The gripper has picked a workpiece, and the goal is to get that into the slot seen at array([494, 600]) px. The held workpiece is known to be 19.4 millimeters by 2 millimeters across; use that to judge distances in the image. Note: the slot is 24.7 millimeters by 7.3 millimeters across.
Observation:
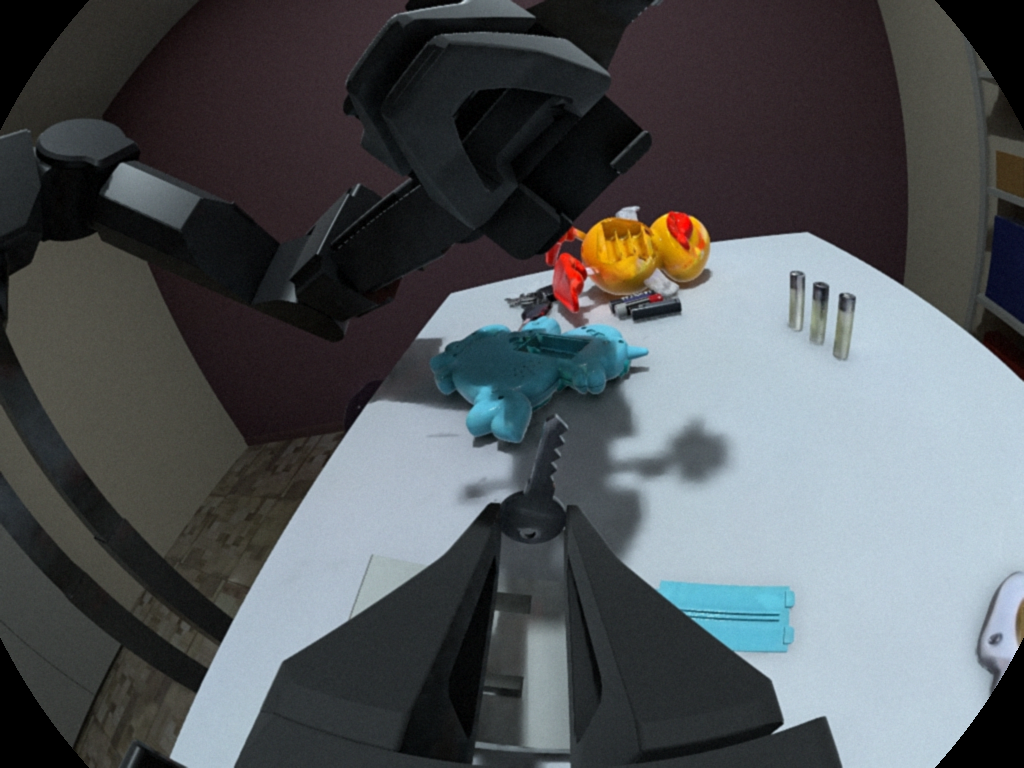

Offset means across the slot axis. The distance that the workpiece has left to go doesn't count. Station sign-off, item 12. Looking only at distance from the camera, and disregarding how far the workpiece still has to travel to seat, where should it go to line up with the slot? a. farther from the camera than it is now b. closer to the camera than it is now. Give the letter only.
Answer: b
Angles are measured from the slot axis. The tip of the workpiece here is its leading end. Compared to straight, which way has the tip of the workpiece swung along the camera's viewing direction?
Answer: Toward the camera
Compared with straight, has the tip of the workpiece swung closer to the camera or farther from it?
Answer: closer
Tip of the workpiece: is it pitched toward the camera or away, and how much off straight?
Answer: Toward, 14°
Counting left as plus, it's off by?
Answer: -8.0 mm
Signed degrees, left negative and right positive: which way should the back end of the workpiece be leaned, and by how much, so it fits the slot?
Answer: -6°
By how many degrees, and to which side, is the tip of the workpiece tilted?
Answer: 6° to the left
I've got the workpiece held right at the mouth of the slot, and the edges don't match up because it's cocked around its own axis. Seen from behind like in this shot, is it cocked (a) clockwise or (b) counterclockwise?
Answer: b
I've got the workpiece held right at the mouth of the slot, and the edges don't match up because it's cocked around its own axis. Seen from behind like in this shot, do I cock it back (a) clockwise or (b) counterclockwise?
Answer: a
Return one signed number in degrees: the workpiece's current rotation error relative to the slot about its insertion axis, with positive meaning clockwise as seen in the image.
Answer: -2
